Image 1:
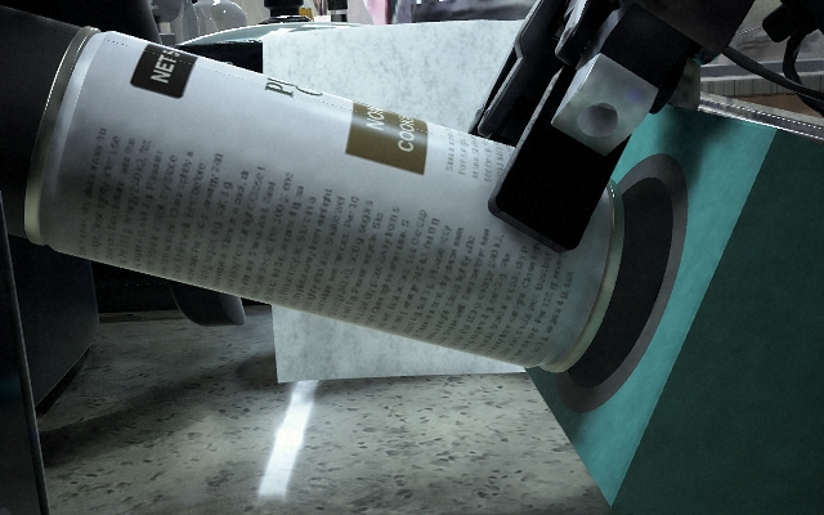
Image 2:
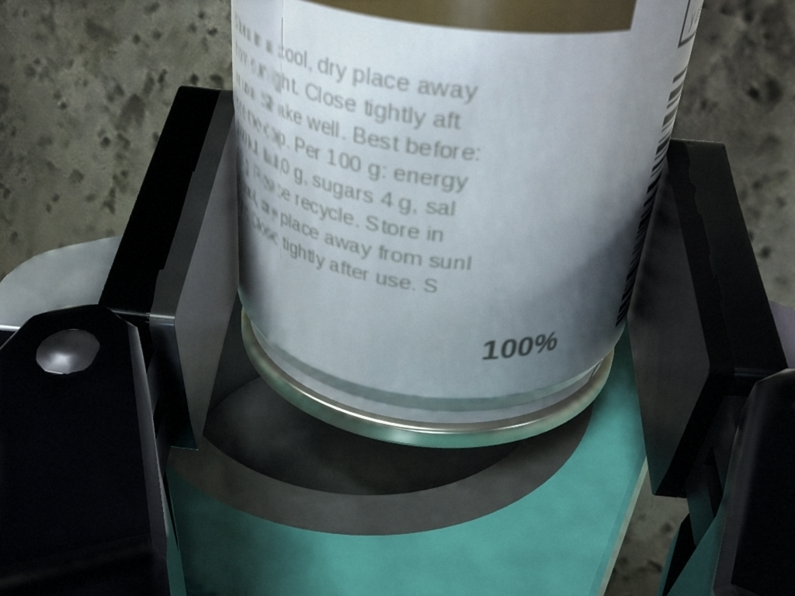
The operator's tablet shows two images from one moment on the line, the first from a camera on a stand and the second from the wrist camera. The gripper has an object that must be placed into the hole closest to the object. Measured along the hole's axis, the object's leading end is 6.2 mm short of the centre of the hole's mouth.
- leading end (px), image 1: (578, 274)
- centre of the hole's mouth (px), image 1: (614, 281)
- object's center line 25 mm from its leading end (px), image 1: (485, 249)
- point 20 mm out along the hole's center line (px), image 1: (540, 255)
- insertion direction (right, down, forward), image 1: [0.93, 0.32, 0.17]
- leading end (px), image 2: (426, 328)
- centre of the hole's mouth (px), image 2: (363, 353)
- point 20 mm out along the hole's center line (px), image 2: (370, 235)
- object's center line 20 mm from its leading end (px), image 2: (441, 199)
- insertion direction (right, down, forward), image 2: [-0.07, 0.81, 0.58]
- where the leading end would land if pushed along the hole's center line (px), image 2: (423, 362)
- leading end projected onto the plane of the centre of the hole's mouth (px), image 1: (600, 282)
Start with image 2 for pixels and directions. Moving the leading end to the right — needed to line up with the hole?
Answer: no
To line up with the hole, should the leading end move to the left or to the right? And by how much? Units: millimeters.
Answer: left, 8.6 mm
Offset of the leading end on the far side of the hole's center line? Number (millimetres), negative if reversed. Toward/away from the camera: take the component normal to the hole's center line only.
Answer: -1.1
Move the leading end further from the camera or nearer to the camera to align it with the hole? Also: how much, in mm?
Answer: further, 1.1 mm
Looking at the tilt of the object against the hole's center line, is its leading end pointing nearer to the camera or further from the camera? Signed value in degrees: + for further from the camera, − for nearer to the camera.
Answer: -4
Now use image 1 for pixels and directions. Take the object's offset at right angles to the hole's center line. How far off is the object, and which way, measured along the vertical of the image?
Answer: 1.2 mm toward the bottom
